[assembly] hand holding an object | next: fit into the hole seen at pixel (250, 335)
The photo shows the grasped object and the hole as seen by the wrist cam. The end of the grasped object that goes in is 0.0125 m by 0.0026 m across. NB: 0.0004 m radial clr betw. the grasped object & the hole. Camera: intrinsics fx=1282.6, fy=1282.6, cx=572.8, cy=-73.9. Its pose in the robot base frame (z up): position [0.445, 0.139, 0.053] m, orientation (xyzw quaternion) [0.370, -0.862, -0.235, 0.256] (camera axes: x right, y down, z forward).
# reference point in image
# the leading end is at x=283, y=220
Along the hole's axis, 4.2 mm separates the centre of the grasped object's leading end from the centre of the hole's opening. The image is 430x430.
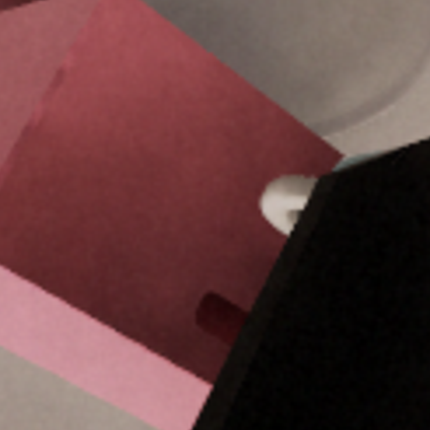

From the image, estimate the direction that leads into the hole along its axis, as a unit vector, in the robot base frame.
[0.00, 0.84, -0.54]

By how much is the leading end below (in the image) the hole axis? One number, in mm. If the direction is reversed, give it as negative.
-10

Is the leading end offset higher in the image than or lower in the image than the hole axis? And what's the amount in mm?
10 mm higher

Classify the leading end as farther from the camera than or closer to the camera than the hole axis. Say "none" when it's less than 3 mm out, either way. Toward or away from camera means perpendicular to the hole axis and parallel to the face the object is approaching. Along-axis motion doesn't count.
none

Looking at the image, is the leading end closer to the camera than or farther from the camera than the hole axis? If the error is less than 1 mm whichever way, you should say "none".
none

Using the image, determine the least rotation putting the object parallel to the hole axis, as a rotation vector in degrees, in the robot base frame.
[1, 0, 0]

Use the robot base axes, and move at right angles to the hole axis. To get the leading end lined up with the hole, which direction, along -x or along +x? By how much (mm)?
3 mm -x

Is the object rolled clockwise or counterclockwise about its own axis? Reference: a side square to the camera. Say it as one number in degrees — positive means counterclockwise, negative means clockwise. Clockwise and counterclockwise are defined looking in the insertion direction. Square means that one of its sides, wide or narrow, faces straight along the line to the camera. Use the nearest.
-31
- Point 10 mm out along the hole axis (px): x=320, y=335
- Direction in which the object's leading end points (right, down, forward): [-0.78, 0.18, 0.60]
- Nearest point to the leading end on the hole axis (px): x=278, y=335
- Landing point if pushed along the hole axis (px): x=255, y=223
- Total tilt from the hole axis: 1°
